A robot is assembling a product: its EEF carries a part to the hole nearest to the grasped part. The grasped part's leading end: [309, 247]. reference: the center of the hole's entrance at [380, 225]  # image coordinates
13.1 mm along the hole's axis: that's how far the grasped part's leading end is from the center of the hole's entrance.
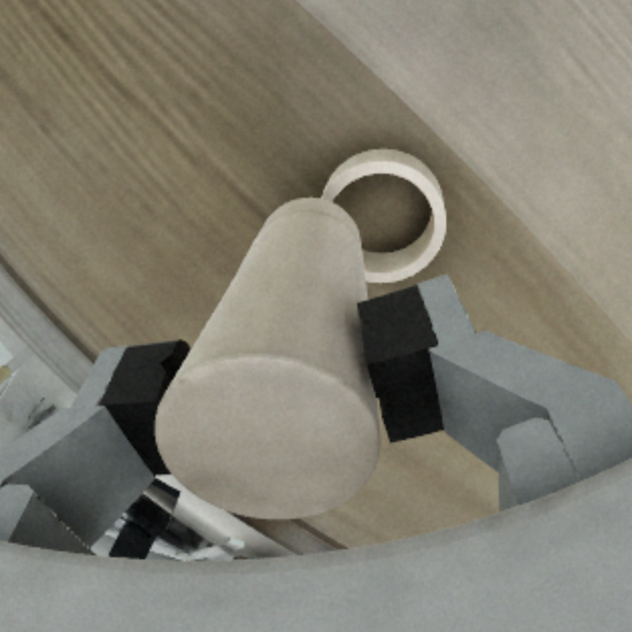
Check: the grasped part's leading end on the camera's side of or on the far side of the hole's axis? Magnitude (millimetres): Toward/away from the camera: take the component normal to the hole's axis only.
6 mm to the far side
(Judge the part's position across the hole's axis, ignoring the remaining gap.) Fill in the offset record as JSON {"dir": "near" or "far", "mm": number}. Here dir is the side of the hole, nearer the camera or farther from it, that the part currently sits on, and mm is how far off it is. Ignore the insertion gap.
{"dir": "far", "mm": 6}
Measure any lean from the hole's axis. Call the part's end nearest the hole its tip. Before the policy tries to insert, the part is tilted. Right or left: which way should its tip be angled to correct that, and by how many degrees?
Right, 5 degrees
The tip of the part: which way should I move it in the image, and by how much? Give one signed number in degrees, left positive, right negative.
-5°
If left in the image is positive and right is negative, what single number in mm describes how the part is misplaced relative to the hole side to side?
+19 mm
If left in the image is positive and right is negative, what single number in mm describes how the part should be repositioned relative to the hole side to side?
-19 mm
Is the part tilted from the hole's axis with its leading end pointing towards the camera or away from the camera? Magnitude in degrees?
10° away
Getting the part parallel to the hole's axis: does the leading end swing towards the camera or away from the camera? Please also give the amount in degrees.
10° towards
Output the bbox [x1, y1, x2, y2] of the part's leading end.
[259, 197, 360, 293]
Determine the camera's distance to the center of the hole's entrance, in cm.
15.8 cm
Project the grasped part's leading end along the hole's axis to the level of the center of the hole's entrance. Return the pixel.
[317, 229]
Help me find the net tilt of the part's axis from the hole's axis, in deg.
11
